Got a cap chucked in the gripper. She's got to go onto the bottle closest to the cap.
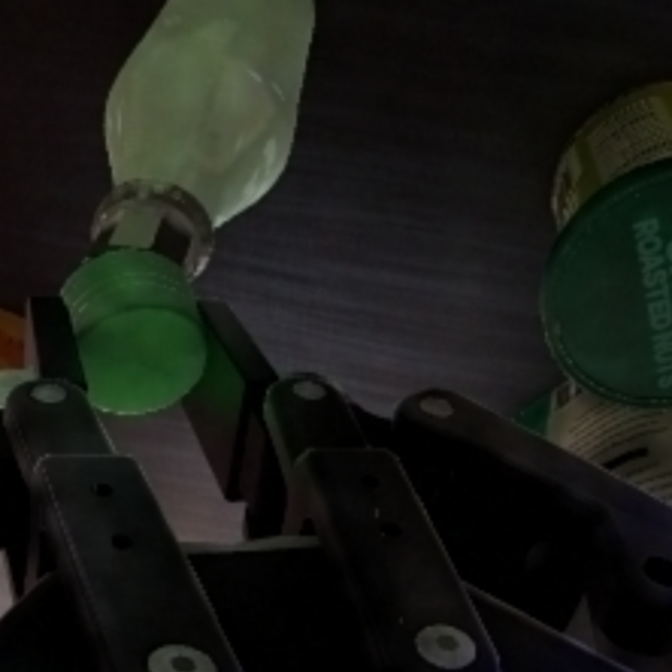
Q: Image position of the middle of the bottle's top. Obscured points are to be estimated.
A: x=129, y=287
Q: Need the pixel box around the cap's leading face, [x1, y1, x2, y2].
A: [56, 245, 188, 355]
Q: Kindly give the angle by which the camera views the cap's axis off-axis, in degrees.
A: 37 degrees
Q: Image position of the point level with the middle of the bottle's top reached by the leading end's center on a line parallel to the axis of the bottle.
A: x=130, y=285
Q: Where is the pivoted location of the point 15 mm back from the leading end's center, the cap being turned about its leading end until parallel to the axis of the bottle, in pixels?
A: x=100, y=353
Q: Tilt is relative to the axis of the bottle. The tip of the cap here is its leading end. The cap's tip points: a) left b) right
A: a
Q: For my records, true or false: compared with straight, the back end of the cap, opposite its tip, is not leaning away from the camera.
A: True
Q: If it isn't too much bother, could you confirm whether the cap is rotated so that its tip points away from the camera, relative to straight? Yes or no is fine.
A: Yes
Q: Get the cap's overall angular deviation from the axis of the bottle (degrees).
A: 24 degrees
